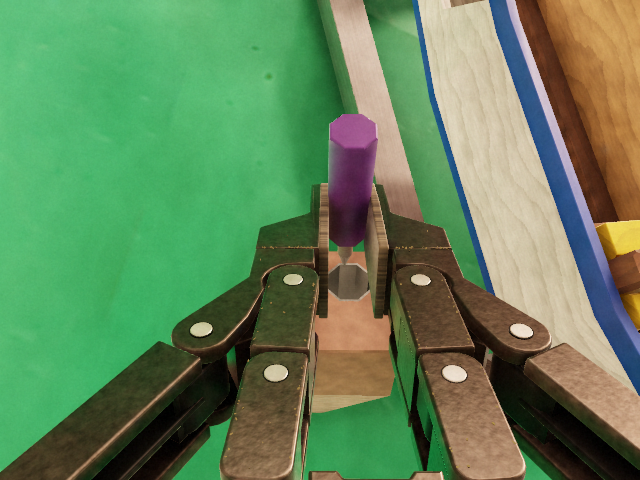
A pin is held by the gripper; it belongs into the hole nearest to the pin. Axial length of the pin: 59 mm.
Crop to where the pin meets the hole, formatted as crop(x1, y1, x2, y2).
crop(270, 130, 450, 310)
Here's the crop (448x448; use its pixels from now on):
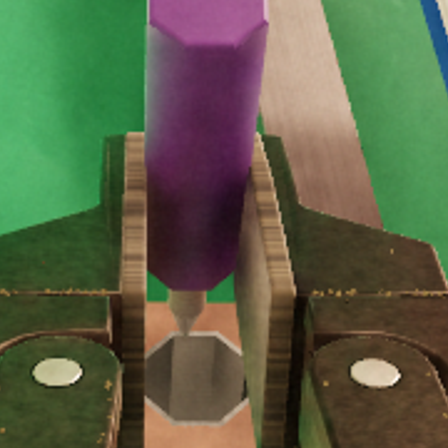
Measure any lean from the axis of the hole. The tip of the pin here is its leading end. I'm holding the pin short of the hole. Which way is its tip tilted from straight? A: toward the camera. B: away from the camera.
B
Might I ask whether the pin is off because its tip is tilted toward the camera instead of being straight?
No
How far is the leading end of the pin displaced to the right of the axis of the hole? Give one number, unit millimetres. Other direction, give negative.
-1.8
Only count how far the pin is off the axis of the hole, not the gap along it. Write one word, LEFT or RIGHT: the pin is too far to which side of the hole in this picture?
LEFT
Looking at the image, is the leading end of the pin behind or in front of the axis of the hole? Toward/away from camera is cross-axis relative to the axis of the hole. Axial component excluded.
Behind
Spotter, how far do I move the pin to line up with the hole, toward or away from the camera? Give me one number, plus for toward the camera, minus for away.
+7.0 mm
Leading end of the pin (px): (184,327)
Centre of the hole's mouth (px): (196,377)
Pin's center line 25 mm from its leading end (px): (192,212)
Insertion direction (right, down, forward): [-0.01, 0.61, 0.79]
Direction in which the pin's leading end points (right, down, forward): [0.00, 0.54, 0.84]
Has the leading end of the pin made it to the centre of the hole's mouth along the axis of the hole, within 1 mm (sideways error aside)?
Yes
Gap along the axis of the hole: 0.4 mm
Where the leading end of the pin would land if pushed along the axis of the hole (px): (184,329)
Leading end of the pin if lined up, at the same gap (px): (196,375)
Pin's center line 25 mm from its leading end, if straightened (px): (193,197)
